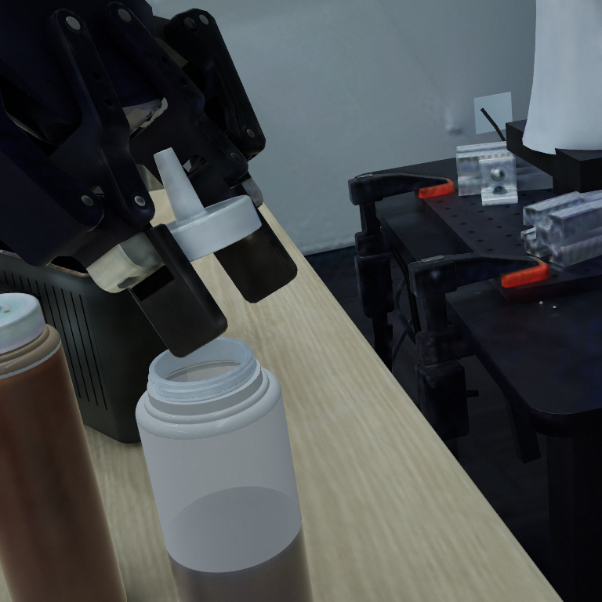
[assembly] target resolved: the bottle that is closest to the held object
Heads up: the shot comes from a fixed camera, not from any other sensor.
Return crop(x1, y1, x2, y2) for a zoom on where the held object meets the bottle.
crop(20, 150, 360, 490)
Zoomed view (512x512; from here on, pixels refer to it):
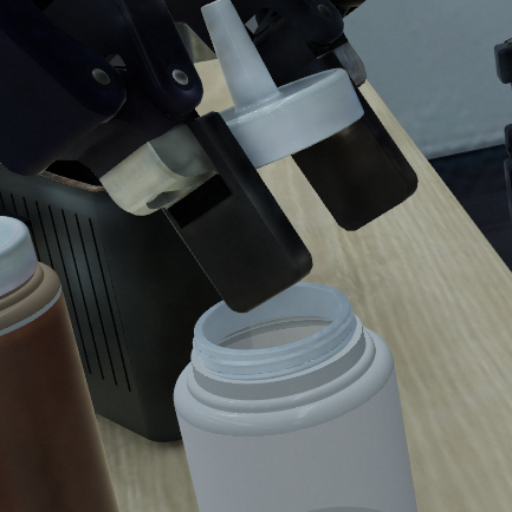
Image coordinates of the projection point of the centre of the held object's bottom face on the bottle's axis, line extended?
(243, 170)
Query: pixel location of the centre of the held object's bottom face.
(278, 148)
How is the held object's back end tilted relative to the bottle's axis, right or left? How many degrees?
left, 13°
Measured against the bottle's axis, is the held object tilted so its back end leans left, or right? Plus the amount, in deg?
left, 13°
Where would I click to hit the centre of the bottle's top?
(271, 315)
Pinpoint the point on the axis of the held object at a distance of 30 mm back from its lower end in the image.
(221, 17)
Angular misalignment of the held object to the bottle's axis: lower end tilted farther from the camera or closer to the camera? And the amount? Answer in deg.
closer, 12°
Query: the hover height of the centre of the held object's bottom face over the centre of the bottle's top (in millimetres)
33.5 mm
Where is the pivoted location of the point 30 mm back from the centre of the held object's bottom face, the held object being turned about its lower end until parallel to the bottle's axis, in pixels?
(252, 11)
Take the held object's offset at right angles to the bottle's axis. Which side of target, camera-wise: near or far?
Far.
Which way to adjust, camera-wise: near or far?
Near.
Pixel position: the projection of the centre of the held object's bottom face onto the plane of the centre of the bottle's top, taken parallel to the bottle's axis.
(304, 289)
